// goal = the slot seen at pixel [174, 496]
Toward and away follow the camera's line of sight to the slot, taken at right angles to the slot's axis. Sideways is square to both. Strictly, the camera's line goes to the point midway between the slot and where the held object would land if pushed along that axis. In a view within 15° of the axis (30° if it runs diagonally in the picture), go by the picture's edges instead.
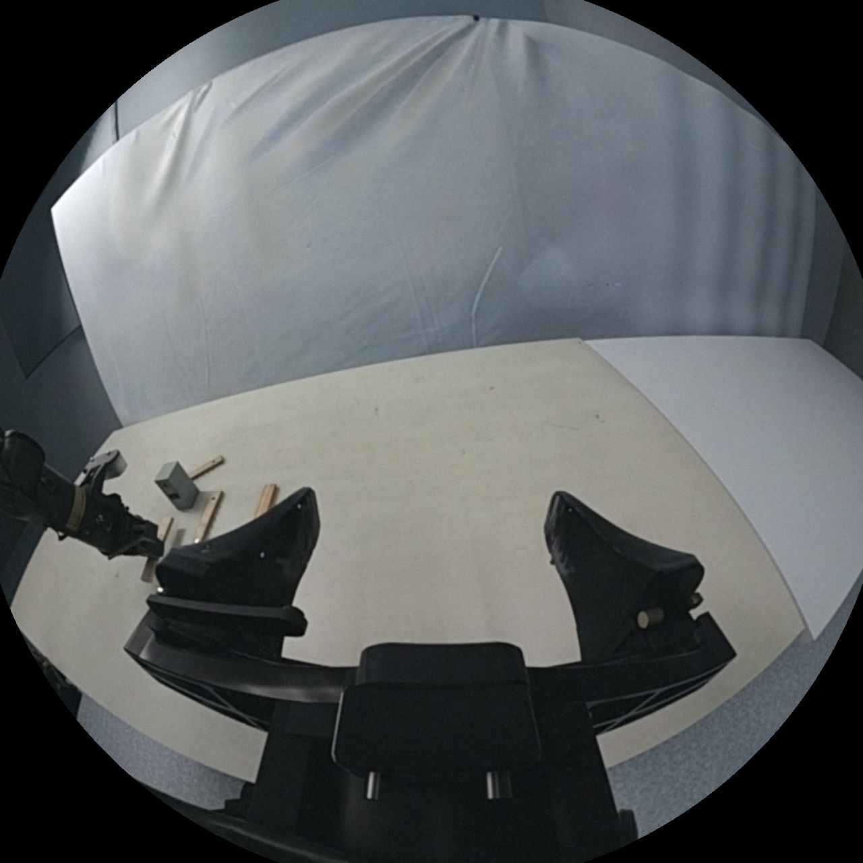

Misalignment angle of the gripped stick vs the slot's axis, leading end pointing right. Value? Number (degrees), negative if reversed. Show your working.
Leading end at [169, 517]
50 mm back along its center line: [158, 545]
If it were straight, that would be at [157, 544]
The difference has a component of 0.6 px right
At about 0.68 px/mm, that's 0.6 / 0.68 = 0.9 mm
Its rear end leans asin(0.9 / 50) = 1° that way, so its leading end points left
So: -1
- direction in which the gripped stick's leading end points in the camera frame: [-0.16, -0.61, 0.78]
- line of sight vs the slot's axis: 59°
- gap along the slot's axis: 33.1 mm
